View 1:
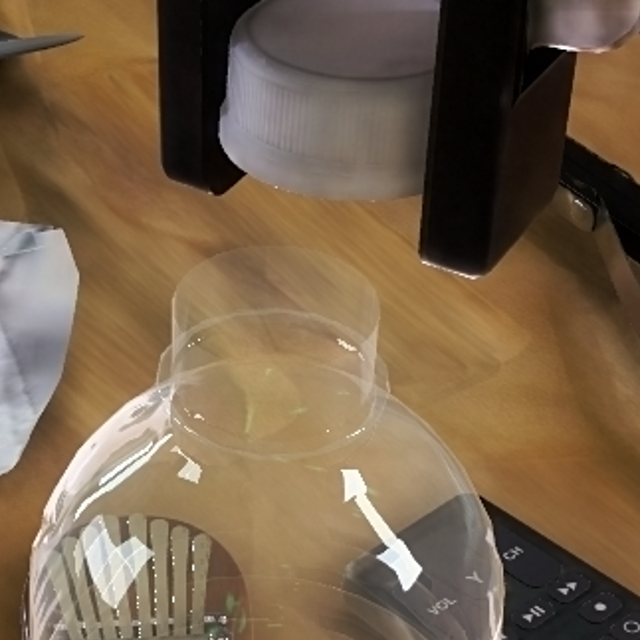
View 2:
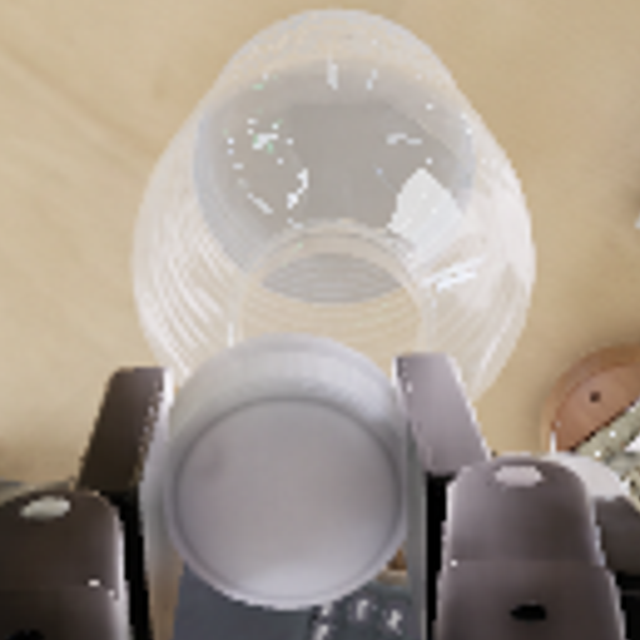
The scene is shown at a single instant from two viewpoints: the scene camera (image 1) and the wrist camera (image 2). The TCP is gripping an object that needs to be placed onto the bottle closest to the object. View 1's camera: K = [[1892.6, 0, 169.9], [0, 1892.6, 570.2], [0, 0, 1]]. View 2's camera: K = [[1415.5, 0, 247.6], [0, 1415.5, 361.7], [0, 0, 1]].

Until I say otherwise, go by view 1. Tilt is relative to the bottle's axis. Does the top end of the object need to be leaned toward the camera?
Yes

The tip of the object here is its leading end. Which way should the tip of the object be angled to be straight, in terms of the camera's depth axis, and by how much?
Away from the camera, 4.7°

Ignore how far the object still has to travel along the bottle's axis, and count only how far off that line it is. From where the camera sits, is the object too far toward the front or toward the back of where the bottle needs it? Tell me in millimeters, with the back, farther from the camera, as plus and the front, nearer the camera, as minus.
+3.2 mm

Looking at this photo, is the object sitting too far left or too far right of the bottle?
It's sitting too far right.
